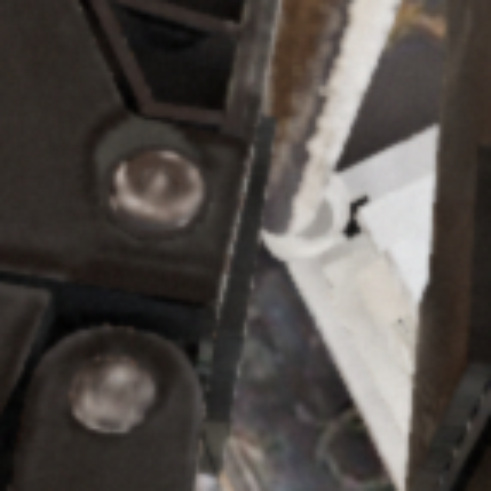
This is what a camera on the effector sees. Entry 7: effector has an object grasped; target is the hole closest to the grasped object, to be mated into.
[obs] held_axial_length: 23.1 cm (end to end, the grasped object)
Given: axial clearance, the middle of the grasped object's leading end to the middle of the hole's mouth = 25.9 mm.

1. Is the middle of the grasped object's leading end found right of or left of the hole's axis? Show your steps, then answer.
Leading end at (283, 201), hole at (308, 205)
Gap along the axis ≈ 25.9 mm
Pushed straight in, it lands at (279, 214)
Its miss has a component of 28.5 px left
Scale that way ≈ 4.17 px/mm
Offset = 28.5 / 4.17 = 6.8 mm
Answer: Left
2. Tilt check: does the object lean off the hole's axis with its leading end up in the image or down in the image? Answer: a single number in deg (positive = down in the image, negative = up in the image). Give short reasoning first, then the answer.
Leading end at (283, 201)
50 mm back along its center line: (292, 159)
If it were straight, that would be at (291, 169)
The difference has a component of 9.5 px up in the image
At about 5.3 px/mm, that's 9.5 / 5.3 = 1.8 mm
Its upper end leans asin(1.8 / 50) = 2° that way, so its leading end points down in the image
Answer: 2
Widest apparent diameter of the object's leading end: 71 px
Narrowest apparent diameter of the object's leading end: 69 px
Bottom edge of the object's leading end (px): (283, 236)
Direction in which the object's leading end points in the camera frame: [-0.02, 0.19, 0.98]
